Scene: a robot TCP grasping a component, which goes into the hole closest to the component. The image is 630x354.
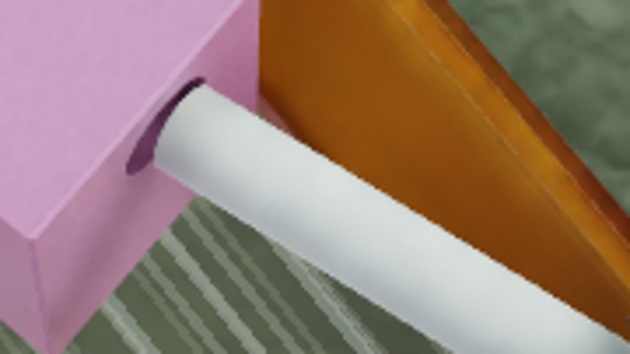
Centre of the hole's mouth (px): [165, 125]
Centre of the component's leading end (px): [182, 126]
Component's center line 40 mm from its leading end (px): [517, 332]
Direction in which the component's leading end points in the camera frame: [-0.81, -0.48, 0.33]
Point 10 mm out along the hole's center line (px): [242, 185]
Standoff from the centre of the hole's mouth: 1.7 mm
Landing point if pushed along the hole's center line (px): [168, 116]

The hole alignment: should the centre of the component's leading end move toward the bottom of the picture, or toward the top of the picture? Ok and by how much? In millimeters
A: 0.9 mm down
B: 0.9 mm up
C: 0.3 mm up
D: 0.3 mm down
A

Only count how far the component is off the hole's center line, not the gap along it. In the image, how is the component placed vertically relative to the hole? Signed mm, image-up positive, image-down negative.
+0.9 mm

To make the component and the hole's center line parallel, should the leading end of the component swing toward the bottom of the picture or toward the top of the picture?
Up

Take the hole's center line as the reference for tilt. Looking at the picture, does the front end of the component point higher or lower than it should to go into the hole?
lower
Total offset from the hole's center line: 1.6 mm
